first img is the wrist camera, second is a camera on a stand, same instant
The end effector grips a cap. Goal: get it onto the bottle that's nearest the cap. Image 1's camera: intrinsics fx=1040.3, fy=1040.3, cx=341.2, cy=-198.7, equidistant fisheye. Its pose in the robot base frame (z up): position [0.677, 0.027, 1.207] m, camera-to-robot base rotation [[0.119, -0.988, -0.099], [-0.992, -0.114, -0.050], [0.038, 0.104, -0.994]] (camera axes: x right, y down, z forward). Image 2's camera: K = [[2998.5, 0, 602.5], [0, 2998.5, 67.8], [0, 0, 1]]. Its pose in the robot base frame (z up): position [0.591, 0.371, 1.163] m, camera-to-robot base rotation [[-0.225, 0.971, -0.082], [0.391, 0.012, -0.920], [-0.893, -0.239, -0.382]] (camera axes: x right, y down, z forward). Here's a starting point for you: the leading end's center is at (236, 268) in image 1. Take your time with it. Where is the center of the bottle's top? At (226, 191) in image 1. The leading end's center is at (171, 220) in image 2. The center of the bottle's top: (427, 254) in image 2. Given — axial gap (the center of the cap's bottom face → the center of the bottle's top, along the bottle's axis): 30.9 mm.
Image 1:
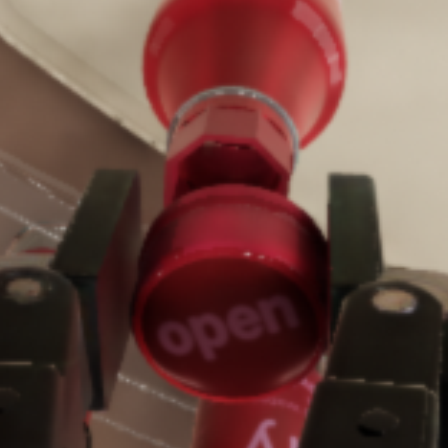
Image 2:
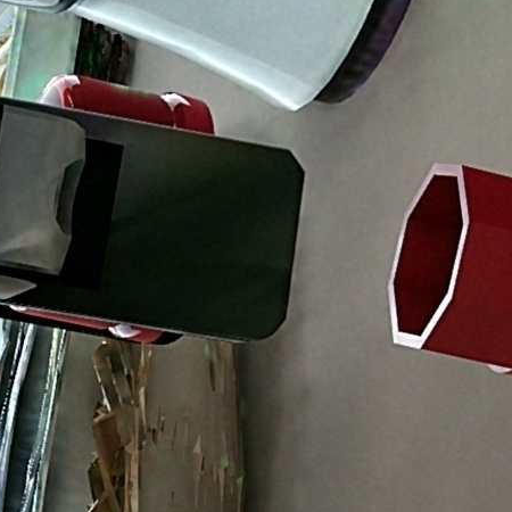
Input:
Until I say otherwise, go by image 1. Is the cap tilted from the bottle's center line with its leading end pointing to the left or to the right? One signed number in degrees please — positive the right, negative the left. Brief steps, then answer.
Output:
Leading end at (236, 268)
10 mm back along its center line: (232, 302)
If it were straight, that would be at (232, 303)
The difference has a component of 0.2 px to the left
At about 7.0 px/mm, that's 0.2 / 7.0 = 0.0 mm
Its rear end leans asin(0.0 / 10) = 0° that way
Answer: 0

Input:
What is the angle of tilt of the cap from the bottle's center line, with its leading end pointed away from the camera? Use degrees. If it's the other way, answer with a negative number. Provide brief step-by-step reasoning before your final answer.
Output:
Leading end at (236, 268)
10 mm back along its center line: (232, 302)
If it were straight, that would be at (232, 303)
The difference has a component of 1.0 px nearer to the camera
At about 5.59 px/mm, that's 1.0 / 5.59 = 0.2 mm
Its rear end leans asin(0.2 / 10) = 1° that way, so its leading end points further from the camera
Answer: +1

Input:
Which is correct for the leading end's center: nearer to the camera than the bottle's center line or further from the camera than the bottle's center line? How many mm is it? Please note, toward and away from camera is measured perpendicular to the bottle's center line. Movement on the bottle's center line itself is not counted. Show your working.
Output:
Image 1: leading end at (236, 268), bottle at (226, 191)
Image 2: leading end at (171, 220), bottle at (427, 254)
Let g be the gap along the axis, d the offset away from image 1's camera, and s the offset to the right in image 1
s ≈ 3.2 mm
In image 1 it looks 11.7 mm out along the axis: 0.47 g + 0.89 d - 0.02 s = 11.7
In image 2 it looks 30.1 mm out along the axis: 0.94 g - 0.01 d + 0.34 s = 30.1
Solving: g = 30.8 mm, d = -3.1 mm
Answer: Nearer, 3.1 mm

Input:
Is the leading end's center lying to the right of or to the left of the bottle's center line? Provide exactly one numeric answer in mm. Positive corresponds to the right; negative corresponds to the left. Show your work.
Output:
Leading end at (236, 268), bottle at (226, 191)
Gap along the axis ≈ 30.9 mm
Pushed straight on, it lands at (245, 179)
Its miss has a component of 17.9 px to the right
Scale that way ≈ 5.59 px/mm
Offset = 17.9 / 5.59 = 3.2 mm
Answer: +3.2
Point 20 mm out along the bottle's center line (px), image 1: (218, 246)
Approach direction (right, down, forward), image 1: [-0.04, -0.10, 0.99]
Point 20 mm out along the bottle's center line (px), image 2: (272, 218)
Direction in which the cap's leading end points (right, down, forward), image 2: [0.90, 0.22, 0.39]
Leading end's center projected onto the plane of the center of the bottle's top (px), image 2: (412, 276)
